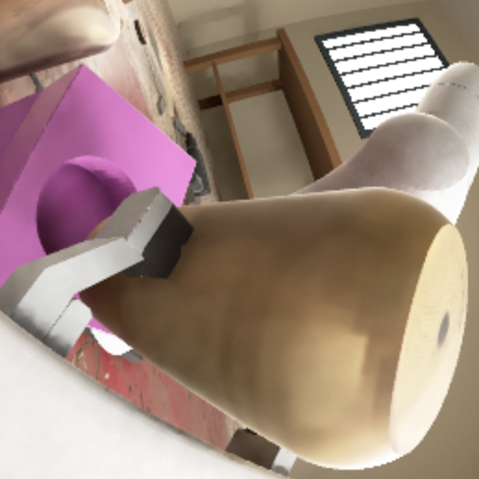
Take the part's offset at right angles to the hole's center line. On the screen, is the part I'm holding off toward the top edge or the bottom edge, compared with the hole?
bottom

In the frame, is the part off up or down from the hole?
down

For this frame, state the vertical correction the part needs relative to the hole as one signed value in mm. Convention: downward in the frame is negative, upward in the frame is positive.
+23.8 mm

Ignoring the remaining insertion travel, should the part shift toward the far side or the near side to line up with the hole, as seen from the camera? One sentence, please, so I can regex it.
It should shift toward the near side.

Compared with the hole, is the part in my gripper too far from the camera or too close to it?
It's too far from the camera.

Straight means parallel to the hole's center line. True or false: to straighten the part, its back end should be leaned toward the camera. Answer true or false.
false

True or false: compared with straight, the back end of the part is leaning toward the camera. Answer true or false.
true

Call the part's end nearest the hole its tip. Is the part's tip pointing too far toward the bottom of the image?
No
